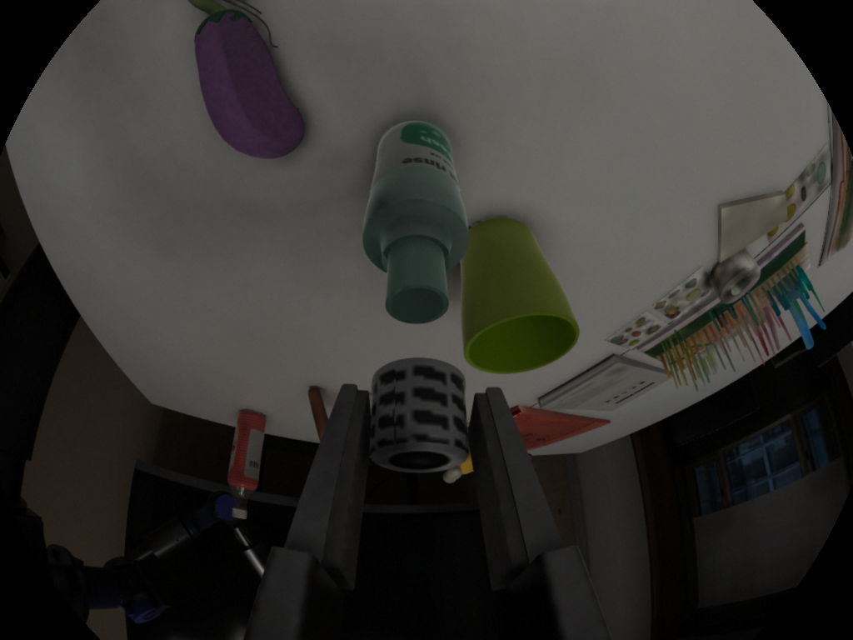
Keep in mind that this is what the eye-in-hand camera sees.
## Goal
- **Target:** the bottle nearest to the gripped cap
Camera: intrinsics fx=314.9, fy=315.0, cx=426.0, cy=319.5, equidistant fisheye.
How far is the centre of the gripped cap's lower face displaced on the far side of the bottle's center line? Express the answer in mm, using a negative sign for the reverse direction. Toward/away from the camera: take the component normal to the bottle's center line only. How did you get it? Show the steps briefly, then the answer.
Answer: Leading end at (418, 385), bottle at (417, 305)
Gap along the axis ≈ 24.0 mm
Pushed straight on, it lands at (417, 318)
Its miss has a component of 12.6 px away from the camera
Scale that way ≈ 1.85 px/mm
Offset = 12.6 / 1.85 = 6.8 mm
Answer: 6.8

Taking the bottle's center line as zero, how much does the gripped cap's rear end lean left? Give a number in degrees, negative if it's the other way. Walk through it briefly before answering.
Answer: Leading end at (418, 385)
20 mm back along its center line: (419, 449)
If it were straight, that would be at (420, 452)
The difference has a component of 1.1 px left
At about 3.8 px/mm, that's 1.1 / 3.8 = 0.3 mm
Its rear end leans asin(0.3 / 20) = 1° that way, so its leading end points right
Answer: 1

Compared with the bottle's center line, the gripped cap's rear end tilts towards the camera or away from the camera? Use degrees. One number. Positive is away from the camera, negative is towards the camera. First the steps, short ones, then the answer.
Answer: If it were straight, the gripped cap would be seen about 67° from end-on
It's seen about 58° from end-on
Its rear end leans 67 - 58 = 9° towards the camera, so its leading end points away from the camera
Answer: -9

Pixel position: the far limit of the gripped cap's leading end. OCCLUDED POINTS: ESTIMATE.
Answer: (419, 407)

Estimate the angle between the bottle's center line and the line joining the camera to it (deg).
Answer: 52°

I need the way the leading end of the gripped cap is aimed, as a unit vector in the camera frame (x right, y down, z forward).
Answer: [-0.02, -0.72, 0.69]

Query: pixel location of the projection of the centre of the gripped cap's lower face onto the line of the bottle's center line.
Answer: (418, 375)
